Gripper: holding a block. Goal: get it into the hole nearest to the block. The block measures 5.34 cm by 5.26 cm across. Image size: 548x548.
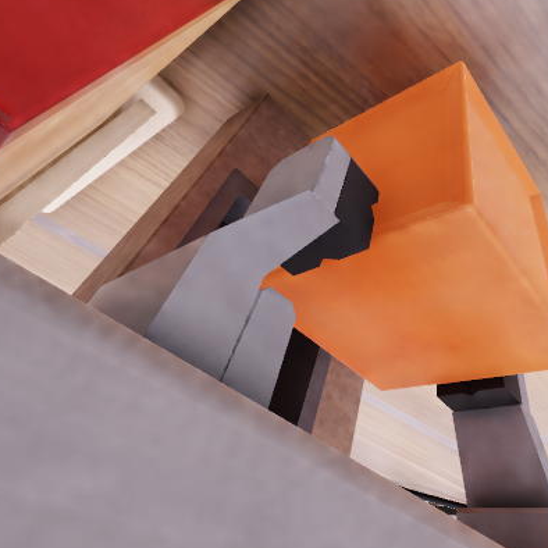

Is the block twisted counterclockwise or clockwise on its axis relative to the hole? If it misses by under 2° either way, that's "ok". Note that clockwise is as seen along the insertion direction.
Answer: ok
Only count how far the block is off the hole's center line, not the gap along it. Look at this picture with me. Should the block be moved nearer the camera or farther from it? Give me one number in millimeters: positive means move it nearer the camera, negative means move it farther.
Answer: +5.1 mm
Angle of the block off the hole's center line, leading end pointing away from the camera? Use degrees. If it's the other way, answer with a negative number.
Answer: -1
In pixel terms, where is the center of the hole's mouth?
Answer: [264, 308]
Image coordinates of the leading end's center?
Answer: [341, 256]
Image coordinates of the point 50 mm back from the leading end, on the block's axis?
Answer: [502, 202]
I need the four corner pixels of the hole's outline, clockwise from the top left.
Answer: [240, 192], [339, 280], [291, 443], [132, 356]
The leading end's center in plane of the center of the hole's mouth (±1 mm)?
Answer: No
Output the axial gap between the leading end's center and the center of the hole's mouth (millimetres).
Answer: 30.8 mm
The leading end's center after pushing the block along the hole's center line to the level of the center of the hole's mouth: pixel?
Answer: [272, 278]
